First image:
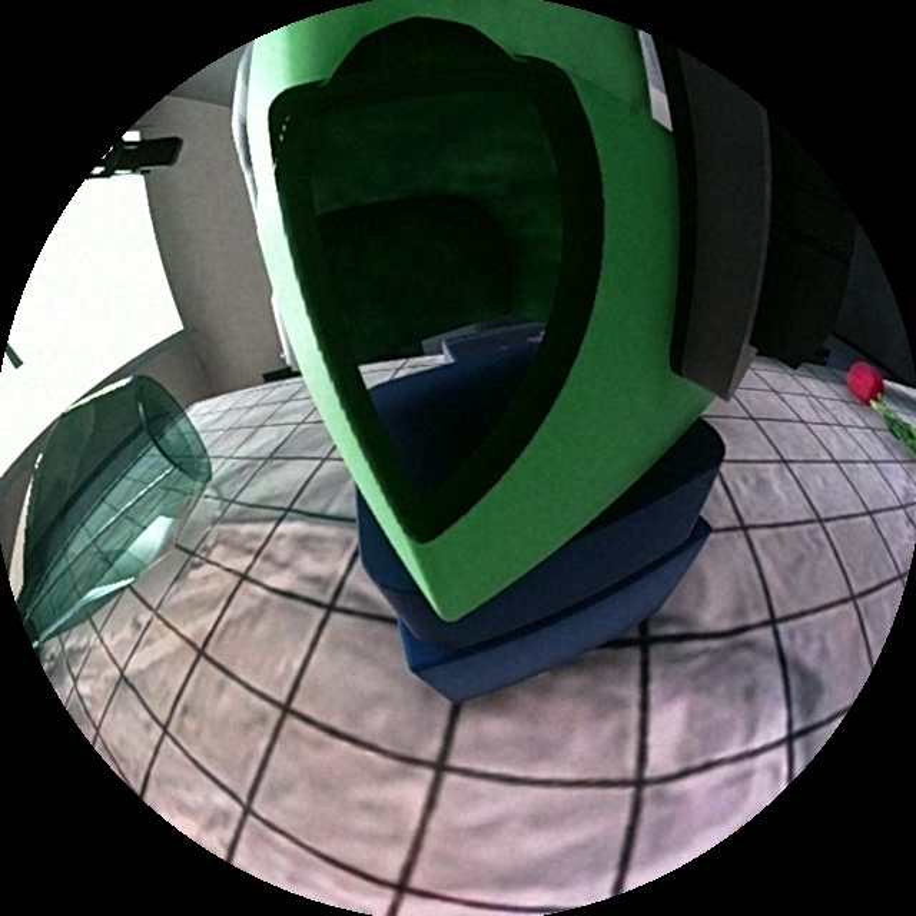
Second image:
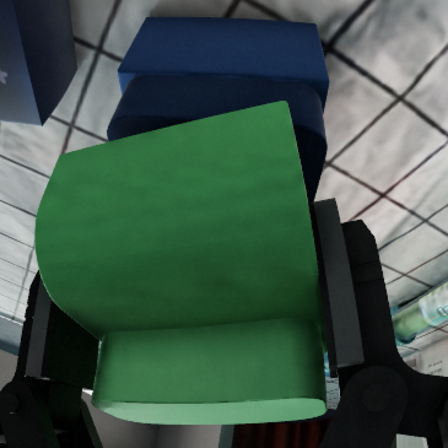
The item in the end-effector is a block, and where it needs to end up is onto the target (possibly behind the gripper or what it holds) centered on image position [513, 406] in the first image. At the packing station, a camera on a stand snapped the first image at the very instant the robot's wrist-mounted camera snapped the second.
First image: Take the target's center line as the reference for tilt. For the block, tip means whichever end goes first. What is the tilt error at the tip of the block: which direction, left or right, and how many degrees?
Left, 4°
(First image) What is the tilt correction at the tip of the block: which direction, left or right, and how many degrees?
Right, 4°
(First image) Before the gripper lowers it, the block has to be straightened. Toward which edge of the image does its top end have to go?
Left
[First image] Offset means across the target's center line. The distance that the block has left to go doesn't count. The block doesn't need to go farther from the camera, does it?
No, it doesn't.
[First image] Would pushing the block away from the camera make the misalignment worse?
Yes
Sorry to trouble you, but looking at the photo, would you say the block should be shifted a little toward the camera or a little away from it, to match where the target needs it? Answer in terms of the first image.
toward
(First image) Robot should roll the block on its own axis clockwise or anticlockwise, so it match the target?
clockwise
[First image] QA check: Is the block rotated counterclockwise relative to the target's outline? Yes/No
Yes
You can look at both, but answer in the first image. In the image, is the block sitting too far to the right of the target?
No
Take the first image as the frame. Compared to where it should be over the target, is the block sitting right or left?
left
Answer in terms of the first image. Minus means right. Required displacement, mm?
-1.8 mm
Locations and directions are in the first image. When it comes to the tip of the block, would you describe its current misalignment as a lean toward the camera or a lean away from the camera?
Away
